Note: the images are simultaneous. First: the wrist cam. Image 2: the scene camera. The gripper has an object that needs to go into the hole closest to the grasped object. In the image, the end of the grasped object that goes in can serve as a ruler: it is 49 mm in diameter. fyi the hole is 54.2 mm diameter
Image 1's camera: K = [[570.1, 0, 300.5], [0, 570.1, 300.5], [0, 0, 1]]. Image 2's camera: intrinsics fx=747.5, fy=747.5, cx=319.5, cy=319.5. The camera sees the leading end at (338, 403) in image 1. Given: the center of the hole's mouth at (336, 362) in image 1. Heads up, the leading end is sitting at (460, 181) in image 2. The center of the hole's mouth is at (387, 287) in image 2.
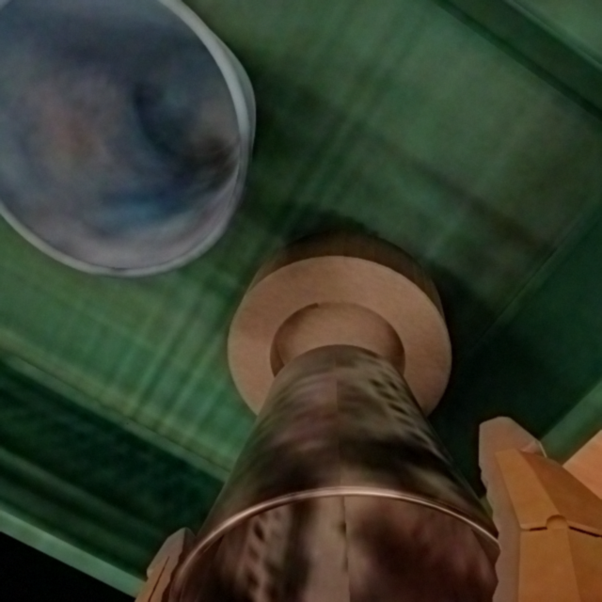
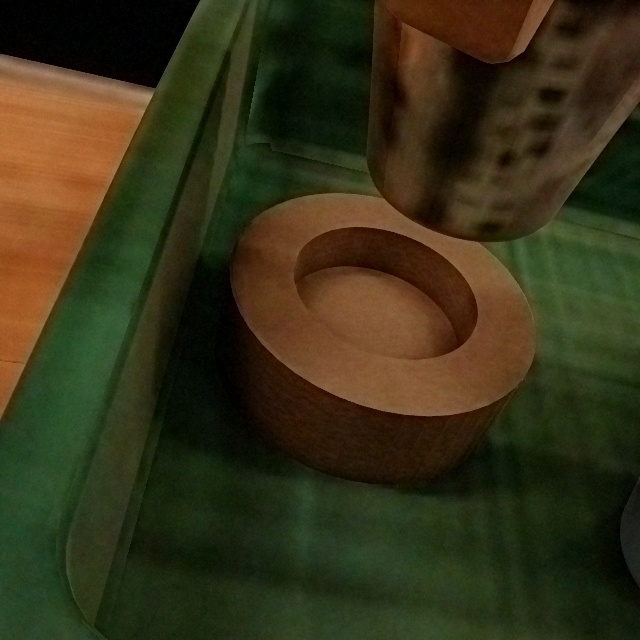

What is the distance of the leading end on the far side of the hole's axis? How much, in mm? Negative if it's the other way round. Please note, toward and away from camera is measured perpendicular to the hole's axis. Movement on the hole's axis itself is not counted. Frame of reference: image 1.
-13
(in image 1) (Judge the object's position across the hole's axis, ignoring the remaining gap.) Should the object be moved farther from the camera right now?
Yes
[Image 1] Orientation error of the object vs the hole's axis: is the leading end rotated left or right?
Left
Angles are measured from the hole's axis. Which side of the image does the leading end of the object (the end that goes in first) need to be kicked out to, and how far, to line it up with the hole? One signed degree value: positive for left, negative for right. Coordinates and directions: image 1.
-5°
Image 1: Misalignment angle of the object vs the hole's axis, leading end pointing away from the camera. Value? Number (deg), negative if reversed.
1
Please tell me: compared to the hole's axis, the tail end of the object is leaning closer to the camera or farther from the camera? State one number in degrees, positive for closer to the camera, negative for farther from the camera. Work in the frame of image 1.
1
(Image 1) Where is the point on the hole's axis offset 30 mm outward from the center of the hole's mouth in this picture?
(330, 405)
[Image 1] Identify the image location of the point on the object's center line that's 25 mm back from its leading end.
(341, 454)
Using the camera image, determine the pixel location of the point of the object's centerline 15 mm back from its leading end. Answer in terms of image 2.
(480, 125)
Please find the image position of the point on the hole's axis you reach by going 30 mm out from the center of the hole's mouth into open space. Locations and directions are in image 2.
(420, 203)
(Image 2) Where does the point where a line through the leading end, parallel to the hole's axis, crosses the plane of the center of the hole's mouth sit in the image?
(399, 321)
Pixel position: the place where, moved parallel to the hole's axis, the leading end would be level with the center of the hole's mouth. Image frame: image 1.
(346, 333)
